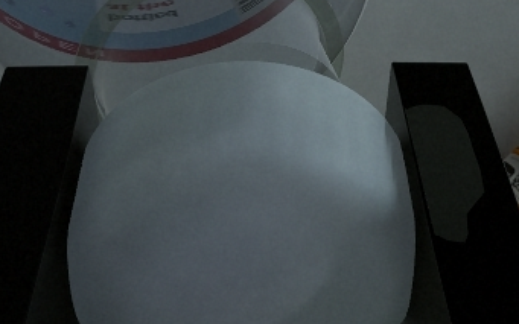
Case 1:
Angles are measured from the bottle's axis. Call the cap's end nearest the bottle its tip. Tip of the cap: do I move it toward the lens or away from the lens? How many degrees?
Toward the lens, 5.4°

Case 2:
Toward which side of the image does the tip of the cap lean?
Right
